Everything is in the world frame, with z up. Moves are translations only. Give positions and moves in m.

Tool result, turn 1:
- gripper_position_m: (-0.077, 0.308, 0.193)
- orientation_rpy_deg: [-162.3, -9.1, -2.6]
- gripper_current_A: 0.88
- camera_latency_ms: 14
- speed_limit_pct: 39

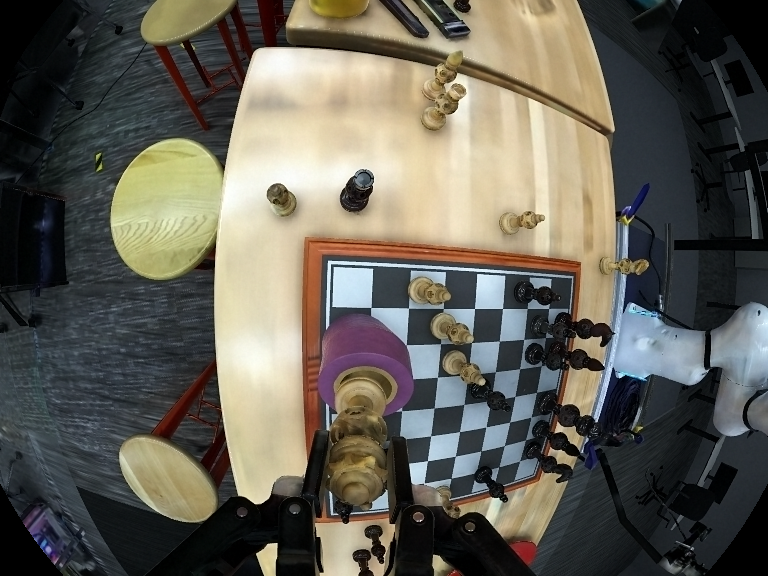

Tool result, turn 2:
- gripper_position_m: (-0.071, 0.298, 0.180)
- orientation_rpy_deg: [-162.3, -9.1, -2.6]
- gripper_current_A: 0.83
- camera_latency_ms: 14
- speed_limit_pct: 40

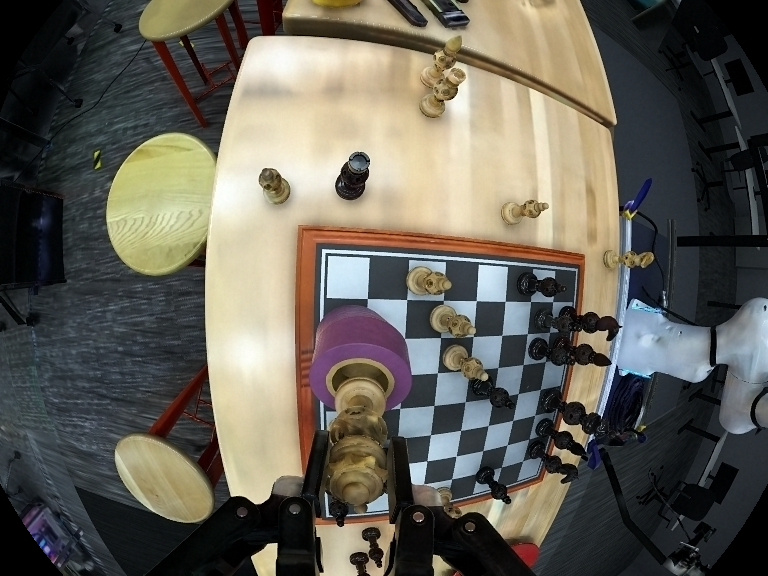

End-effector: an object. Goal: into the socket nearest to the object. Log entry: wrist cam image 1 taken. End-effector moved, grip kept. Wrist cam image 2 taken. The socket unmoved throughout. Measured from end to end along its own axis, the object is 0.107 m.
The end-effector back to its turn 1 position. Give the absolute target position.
(-0.077, 0.308, 0.193)
